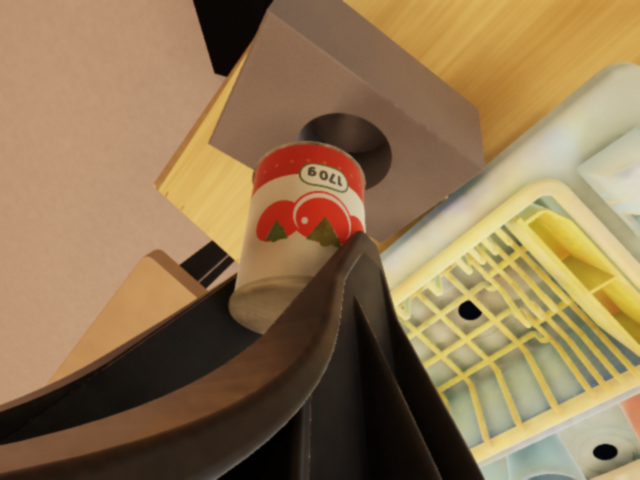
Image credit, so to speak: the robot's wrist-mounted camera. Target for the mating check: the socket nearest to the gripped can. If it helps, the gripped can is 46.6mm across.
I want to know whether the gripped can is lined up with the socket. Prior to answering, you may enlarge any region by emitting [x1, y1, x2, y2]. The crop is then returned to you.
[190, 20, 500, 330]
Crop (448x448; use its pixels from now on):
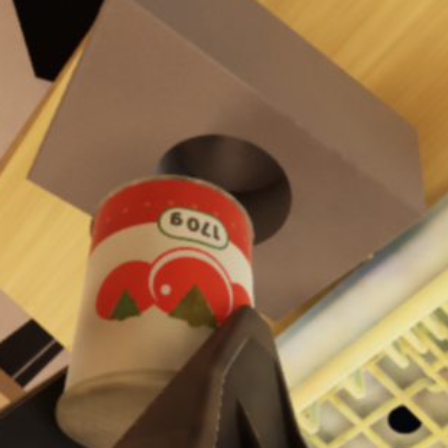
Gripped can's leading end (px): (171, 239)
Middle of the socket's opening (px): (220, 197)
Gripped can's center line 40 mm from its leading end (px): (164, 359)
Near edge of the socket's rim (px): (239, 138)
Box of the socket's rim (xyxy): [151, 134, 291, 249]
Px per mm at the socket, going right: 2.9
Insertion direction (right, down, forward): [0.20, -0.77, 0.61]
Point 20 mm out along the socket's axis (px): (210, 237)
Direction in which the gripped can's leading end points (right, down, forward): [0.03, -0.82, 0.57]
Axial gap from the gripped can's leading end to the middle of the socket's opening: 34 mm
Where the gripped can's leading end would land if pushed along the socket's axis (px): (194, 168)
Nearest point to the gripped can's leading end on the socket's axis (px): (201, 269)

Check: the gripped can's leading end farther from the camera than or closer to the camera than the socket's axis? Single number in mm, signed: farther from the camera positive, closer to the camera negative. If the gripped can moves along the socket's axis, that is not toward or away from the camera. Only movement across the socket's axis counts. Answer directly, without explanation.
-9

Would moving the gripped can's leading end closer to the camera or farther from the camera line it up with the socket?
Farther

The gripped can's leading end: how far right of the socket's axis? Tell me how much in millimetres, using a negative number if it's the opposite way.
-11

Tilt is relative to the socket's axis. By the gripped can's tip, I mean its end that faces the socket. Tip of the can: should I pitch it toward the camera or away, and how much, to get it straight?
Away, 2°

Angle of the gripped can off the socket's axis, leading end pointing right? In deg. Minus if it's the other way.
-10

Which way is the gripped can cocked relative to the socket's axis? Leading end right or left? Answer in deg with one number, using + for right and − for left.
-10
